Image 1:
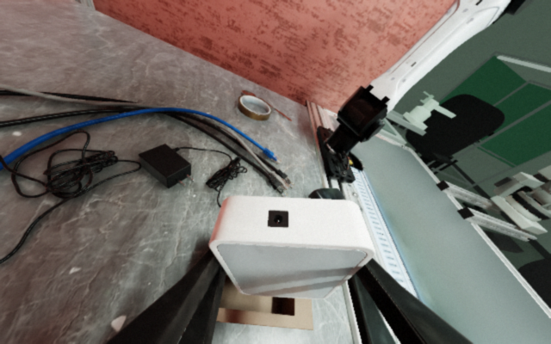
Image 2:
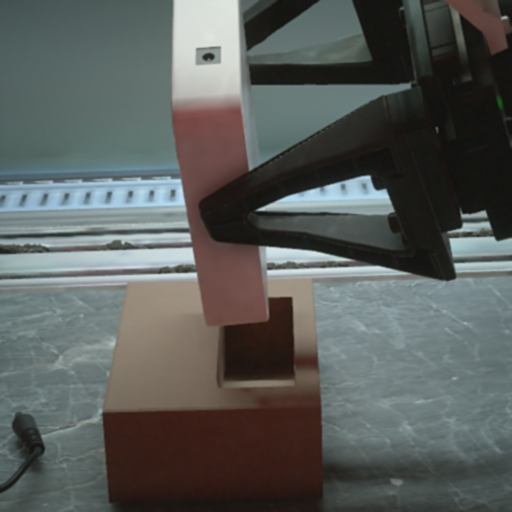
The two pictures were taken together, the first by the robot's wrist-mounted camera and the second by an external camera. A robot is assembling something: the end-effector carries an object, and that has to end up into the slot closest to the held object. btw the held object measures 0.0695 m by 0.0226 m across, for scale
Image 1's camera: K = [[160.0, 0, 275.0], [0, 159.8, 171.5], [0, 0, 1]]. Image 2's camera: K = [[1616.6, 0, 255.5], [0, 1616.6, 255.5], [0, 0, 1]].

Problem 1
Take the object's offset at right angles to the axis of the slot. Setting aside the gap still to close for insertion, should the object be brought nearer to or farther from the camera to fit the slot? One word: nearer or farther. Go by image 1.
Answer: nearer

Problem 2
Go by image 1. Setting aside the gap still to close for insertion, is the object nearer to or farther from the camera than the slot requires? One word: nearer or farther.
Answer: farther

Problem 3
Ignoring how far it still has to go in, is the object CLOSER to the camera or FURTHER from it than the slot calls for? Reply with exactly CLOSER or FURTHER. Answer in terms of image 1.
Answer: FURTHER

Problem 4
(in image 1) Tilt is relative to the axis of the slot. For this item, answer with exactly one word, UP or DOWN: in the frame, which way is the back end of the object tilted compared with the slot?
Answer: UP

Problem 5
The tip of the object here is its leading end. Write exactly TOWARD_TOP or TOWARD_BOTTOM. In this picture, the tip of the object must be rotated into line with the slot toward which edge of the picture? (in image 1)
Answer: TOWARD_TOP

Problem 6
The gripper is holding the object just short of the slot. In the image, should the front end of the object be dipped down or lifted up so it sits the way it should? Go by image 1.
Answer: up

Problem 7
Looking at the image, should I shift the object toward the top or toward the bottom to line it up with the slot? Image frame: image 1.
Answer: Shift it toward the bottom of the image.

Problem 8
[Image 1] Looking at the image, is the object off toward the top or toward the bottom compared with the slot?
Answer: It's off toward the top of the image.

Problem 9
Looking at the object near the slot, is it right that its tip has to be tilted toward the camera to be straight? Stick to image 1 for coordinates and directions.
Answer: Yes

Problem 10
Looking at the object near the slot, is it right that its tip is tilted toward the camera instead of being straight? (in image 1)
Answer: No

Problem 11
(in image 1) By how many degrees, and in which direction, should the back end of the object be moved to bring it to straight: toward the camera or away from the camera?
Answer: 20°, away from the camera
